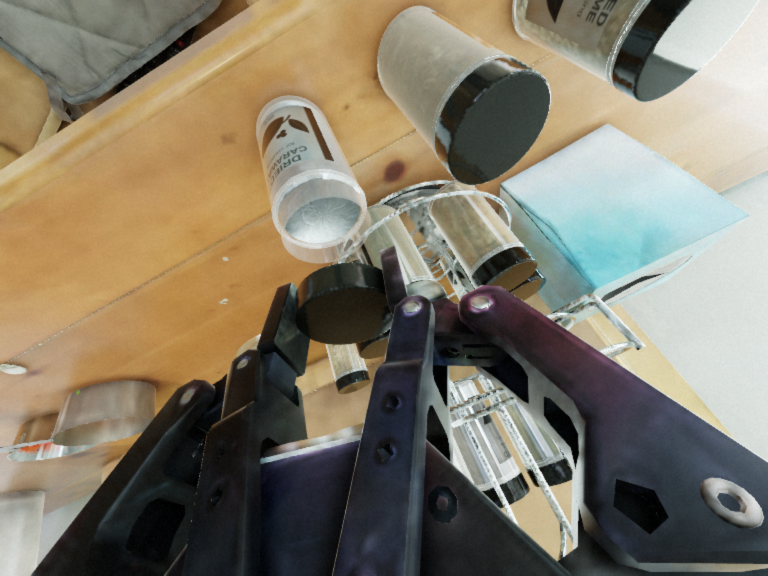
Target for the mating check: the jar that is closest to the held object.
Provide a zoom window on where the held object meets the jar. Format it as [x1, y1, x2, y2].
[220, 140, 450, 370]
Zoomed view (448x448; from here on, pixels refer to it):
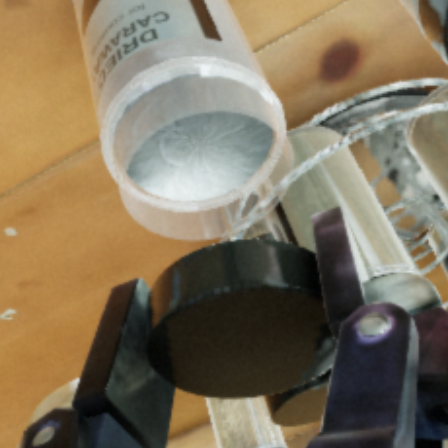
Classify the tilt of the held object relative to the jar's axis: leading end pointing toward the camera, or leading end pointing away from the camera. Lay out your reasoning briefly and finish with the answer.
Leading end at [246, 305]
10 mm back along its center line: [251, 341]
If it were straight, that would be at [259, 341]
The difference has a component of 2.3 px toward the camera
At about 2.11 px/mm, that's 2.3 / 2.11 = 1.1 mm
Its rear end leans asin(1.1 / 10) = 6° that way, so its leading end points away from the camera
Answer: away
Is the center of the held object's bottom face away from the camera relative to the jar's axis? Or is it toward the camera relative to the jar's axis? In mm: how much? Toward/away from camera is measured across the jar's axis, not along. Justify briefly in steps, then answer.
Leading end at [246, 305], jar at [211, 181]
Gap along the axis ≈ 24.2 mm
Pushed straight on, it lands at [221, 228]
Its miss has a component of 47.7 px away from the camera
Scale that way ≈ 2.87 px/mm
Offset = 47.7 / 2.87 = 16.6 mm
Answer: away, 16.6 mm
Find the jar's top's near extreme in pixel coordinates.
[187, 110]
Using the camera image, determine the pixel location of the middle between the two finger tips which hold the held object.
[243, 275]
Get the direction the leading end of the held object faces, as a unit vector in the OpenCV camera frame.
[-0.18, -0.77, 0.61]
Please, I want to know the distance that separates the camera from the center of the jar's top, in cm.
12.5 cm
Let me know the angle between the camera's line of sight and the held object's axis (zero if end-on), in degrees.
53°
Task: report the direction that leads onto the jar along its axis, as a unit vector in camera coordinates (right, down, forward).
[-0.34, -0.79, 0.51]
